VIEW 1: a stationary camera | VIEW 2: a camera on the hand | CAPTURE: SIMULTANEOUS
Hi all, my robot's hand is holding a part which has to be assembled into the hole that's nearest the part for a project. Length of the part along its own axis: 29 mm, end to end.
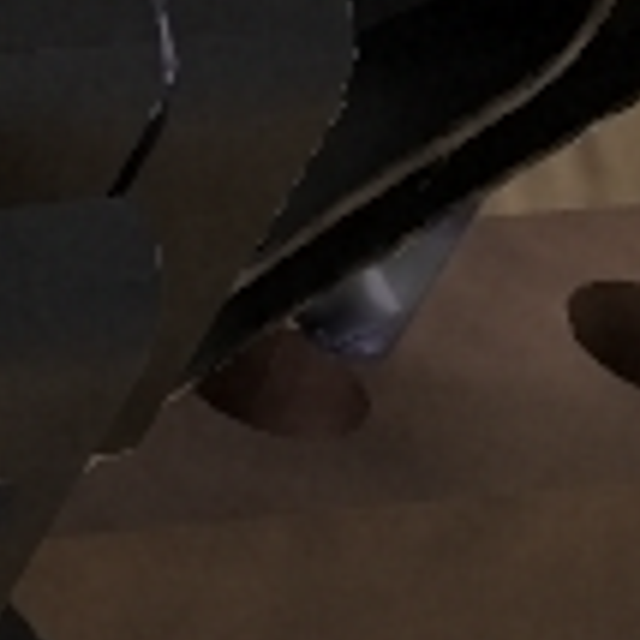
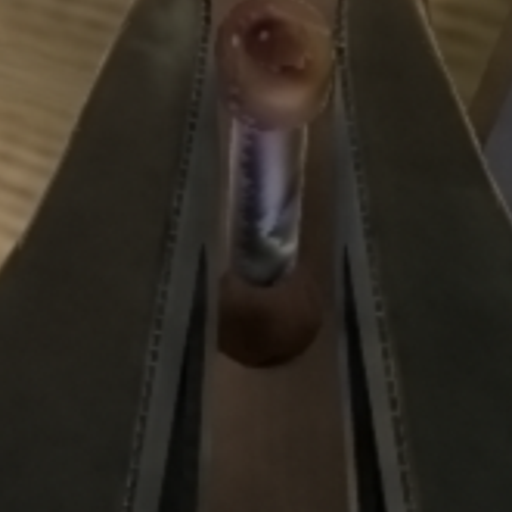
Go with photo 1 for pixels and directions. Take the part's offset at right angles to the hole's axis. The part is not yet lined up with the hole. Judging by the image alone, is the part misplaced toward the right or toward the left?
Toward the right
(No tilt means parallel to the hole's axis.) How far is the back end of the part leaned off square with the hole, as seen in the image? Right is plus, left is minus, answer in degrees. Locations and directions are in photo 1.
7°
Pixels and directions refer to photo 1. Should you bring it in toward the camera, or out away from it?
In toward the camera
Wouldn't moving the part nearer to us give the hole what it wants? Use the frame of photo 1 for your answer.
Yes
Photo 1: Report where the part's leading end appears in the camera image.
(337, 327)
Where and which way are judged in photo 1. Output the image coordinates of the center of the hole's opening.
(269, 375)
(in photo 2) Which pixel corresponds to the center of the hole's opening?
(263, 311)
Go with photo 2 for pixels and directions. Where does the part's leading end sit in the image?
(261, 259)
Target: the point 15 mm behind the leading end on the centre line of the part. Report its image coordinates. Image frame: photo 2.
(266, 150)
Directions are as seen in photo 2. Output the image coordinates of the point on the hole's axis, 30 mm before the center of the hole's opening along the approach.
(206, 83)
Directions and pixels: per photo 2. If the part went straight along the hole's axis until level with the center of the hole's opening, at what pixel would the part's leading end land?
(265, 275)
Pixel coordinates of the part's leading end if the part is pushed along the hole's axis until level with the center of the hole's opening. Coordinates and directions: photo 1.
(321, 367)
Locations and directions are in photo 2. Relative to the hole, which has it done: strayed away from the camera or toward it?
away
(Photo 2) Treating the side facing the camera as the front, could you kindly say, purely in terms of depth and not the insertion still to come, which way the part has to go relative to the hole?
Toward the front
